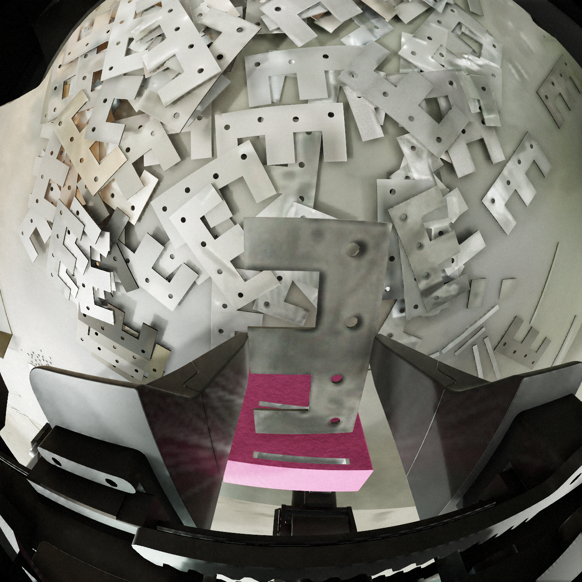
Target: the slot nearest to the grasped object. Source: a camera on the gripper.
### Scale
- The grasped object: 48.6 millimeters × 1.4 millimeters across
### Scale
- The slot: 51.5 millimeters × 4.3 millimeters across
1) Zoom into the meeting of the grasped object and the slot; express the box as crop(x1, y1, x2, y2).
crop(170, 140, 510, 480)
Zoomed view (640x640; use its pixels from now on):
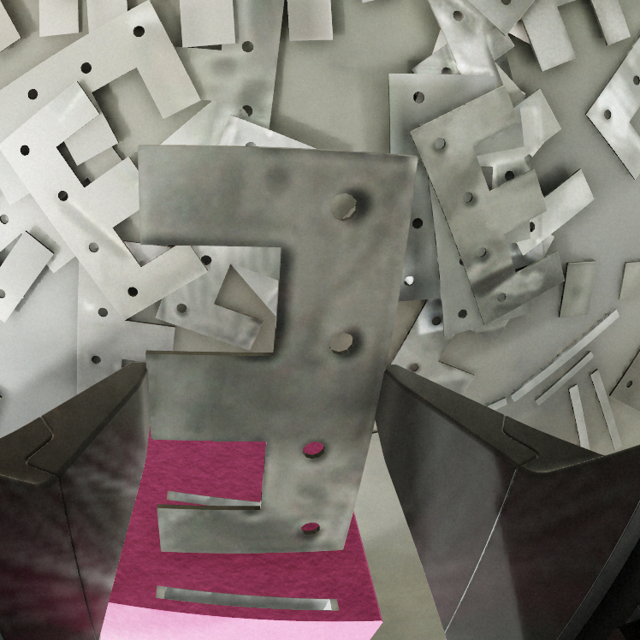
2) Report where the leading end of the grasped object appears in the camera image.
x=253, y=551
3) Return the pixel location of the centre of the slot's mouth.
x=249, y=601
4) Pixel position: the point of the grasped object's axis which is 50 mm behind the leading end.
x=265, y=403
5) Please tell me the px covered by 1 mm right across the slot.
3.3
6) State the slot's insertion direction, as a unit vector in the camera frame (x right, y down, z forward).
[-0.18, 0.91, 0.37]
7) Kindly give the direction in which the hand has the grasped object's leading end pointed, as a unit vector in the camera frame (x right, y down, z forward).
[-0.02, 0.92, 0.39]
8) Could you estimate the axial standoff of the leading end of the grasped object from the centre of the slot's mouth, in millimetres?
27 mm
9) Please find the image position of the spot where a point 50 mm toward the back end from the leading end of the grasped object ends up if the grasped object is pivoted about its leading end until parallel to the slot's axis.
x=301, y=403
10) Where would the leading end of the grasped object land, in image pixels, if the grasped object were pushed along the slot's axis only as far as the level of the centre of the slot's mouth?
x=234, y=603
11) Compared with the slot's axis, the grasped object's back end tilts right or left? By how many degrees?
Left, 8 degrees
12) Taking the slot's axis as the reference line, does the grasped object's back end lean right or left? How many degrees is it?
Left, 8 degrees
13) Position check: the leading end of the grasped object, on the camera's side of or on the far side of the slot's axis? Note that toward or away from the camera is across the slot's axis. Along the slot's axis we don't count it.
Camera's side
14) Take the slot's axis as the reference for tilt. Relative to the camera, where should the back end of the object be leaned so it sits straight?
Away from the camera
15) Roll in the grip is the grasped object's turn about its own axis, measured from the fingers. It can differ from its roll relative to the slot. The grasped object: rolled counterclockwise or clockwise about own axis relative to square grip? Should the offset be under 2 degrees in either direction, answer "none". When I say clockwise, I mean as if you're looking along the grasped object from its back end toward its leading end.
none
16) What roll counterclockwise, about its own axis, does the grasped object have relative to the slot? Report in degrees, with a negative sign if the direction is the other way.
0
